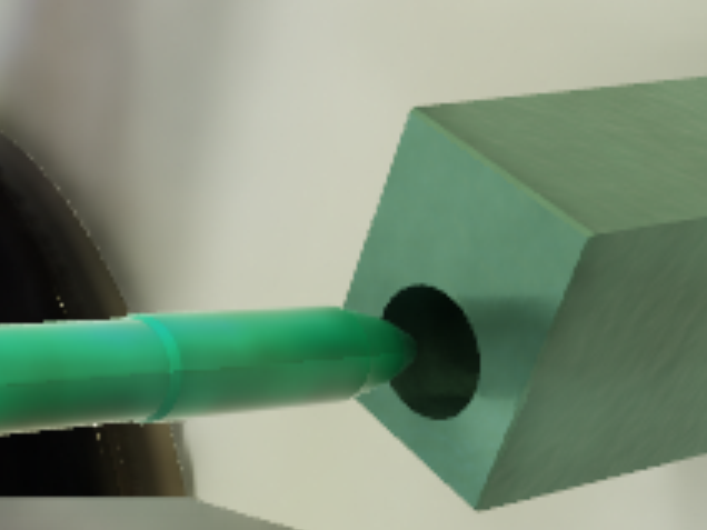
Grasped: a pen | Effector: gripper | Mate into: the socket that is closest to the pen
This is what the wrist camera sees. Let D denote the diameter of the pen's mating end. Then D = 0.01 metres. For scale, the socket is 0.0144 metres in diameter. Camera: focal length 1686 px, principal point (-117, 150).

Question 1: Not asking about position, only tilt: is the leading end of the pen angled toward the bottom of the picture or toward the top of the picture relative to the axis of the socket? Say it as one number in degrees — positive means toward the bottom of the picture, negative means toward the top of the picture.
4
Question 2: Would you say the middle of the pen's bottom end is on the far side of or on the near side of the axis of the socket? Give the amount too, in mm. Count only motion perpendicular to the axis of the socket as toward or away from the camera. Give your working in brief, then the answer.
Leading end at (406, 348), socket at (427, 352)
Gap along the axis ≈ 1.2 mm
Pushed straight in, it lands at (414, 346)
Its miss has a component of 11.4 px to the far side
Scale that way ≈ 6.68 px/mm
Offset = 11.4 / 6.68 = 1.7 mm
So: 1.7 mm to the far side
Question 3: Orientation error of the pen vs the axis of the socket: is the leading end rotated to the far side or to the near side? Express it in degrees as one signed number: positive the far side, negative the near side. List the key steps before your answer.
If it were straight, the pen would be seen about 47° from end-on
It's seen about 34° from end-on
Its rear end leans 47 - 34 = 13° to the near side, so its leading end points to the far side
So: 13
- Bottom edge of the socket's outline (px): (444, 420)
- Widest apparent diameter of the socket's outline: 138 px
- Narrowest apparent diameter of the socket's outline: 97 px
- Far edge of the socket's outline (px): (381, 360)
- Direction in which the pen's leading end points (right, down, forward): [0.78, 0.03, 0.63]
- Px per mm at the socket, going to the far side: 6.7
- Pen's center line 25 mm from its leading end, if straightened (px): (219, 383)
